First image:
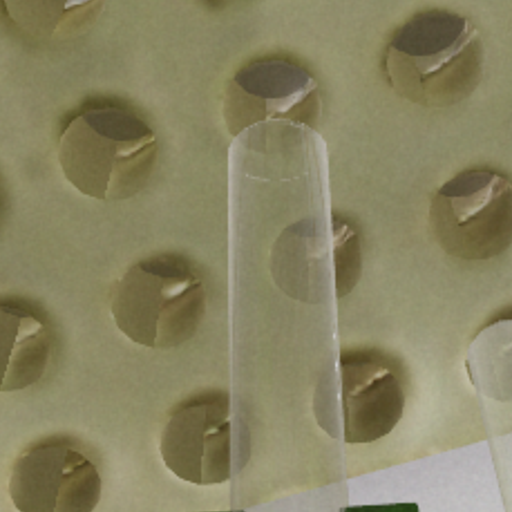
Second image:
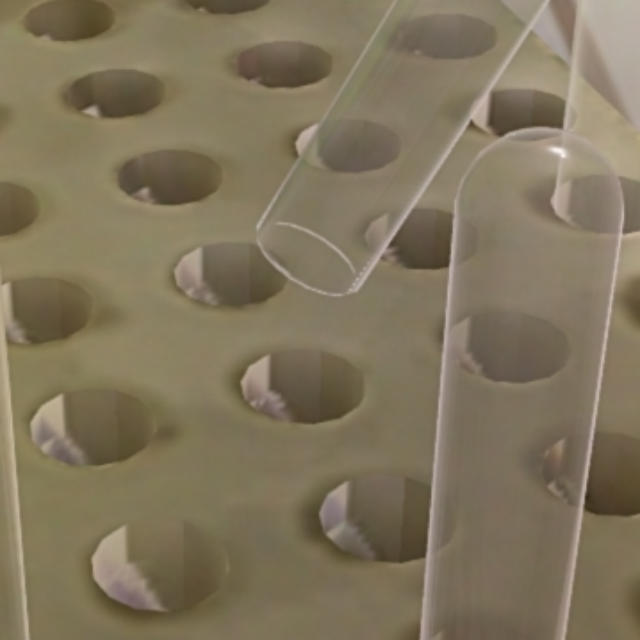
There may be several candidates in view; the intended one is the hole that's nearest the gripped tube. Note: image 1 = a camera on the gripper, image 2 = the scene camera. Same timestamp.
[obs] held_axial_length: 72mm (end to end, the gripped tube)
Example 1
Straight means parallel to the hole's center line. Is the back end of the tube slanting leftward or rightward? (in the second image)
It slants rightward.
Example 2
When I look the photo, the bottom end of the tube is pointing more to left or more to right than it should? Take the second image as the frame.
left
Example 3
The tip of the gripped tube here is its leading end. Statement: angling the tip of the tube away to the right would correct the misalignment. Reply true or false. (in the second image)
true
